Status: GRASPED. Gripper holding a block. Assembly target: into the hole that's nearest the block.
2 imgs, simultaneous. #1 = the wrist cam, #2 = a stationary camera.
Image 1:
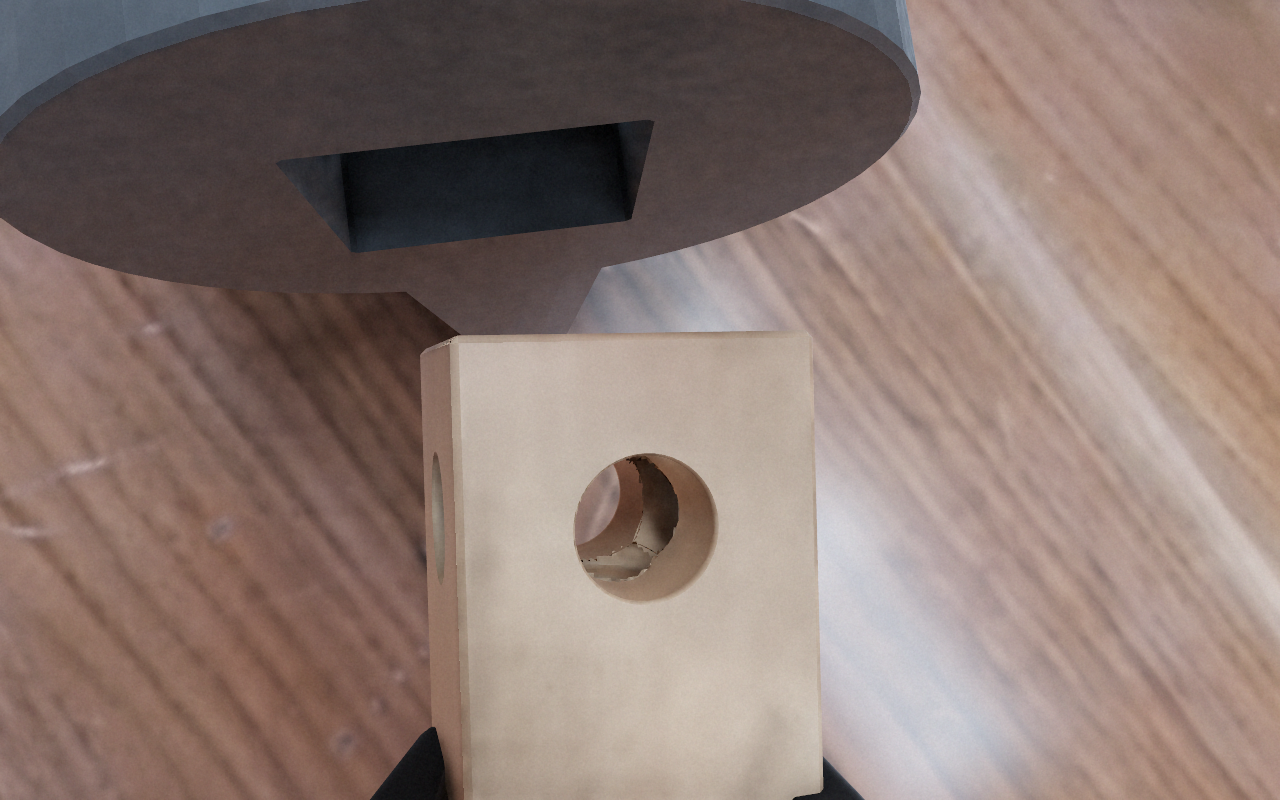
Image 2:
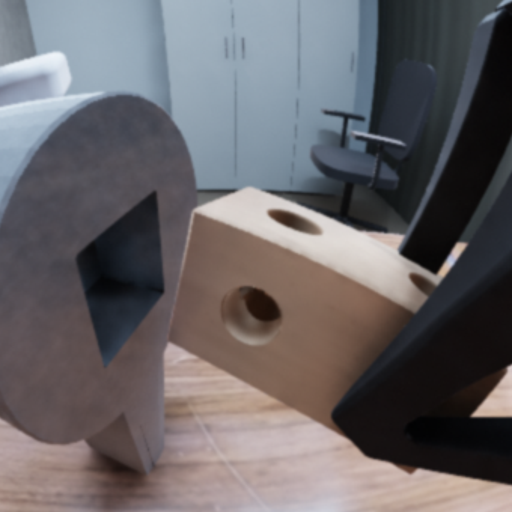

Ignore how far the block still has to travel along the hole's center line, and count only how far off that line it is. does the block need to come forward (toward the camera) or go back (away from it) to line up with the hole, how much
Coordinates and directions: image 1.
back, 4.2 mm
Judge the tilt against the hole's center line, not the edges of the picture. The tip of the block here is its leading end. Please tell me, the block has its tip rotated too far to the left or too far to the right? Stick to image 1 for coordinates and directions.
Too far to the right.
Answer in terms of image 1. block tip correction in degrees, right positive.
-6
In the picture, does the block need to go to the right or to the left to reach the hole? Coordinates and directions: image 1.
It needs to go to the left.
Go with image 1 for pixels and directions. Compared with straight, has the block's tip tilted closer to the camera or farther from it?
Closer to the camera.
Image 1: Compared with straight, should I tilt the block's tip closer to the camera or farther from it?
Farther from the camera.
